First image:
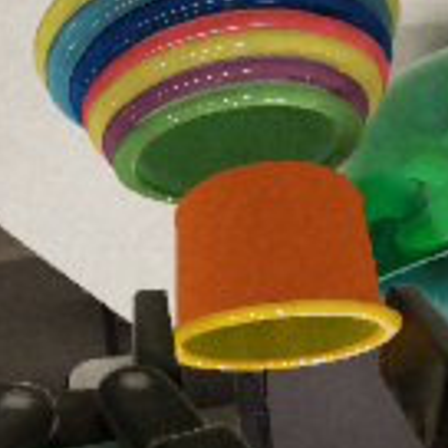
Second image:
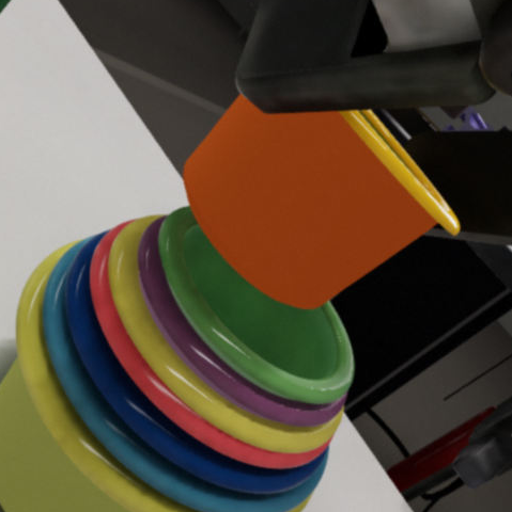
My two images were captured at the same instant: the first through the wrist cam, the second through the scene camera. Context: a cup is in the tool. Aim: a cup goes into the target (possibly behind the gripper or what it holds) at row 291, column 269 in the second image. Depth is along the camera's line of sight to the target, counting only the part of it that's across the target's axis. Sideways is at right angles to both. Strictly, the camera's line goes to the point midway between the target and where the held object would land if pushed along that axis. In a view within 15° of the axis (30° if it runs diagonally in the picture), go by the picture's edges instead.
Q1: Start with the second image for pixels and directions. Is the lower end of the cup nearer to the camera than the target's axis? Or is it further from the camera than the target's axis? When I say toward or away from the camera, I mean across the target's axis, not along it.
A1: Further

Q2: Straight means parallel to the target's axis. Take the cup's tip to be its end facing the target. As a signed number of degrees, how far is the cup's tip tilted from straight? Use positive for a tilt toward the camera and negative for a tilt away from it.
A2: +2°

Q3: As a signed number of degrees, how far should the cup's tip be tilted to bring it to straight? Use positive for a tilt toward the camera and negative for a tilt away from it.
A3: -2°

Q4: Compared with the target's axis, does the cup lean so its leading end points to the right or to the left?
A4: Left
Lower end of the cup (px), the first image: (266, 197)
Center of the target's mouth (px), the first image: (240, 159)
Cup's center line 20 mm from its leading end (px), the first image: (275, 282)
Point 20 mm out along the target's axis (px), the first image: (255, 246)
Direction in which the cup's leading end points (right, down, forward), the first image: [-0.02, -0.91, 0.40]
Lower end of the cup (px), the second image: (251, 237)
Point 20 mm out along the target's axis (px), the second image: (333, 229)
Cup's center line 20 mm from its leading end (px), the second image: (320, 174)
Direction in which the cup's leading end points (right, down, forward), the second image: [-0.69, 0.58, 0.43]
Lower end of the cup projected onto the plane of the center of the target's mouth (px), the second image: (235, 255)
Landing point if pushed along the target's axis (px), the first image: (262, 174)
